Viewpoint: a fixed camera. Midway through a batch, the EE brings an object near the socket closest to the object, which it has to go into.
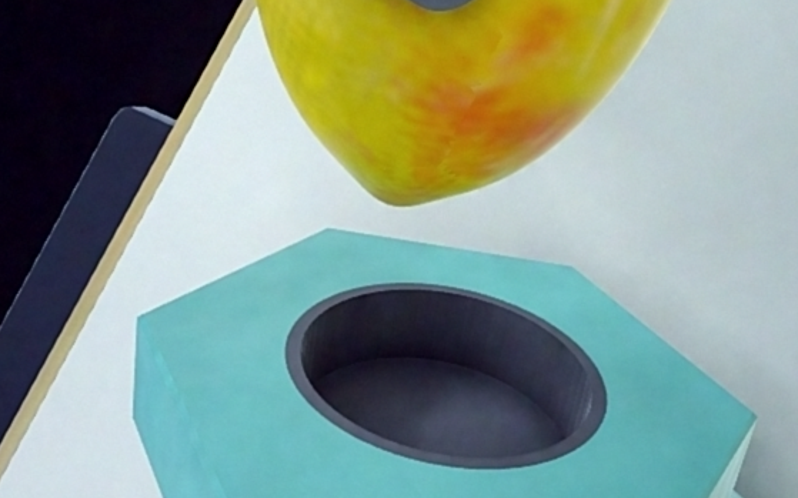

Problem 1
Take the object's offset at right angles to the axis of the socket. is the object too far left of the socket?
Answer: yes
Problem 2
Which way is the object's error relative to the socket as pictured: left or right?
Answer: Left
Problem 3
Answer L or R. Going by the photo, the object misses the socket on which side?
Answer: L
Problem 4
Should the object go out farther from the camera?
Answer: No
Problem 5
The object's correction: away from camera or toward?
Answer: Toward the camera.
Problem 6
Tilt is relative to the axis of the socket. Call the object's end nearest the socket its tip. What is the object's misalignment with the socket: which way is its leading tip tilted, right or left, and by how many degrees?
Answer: Left, 6 degrees
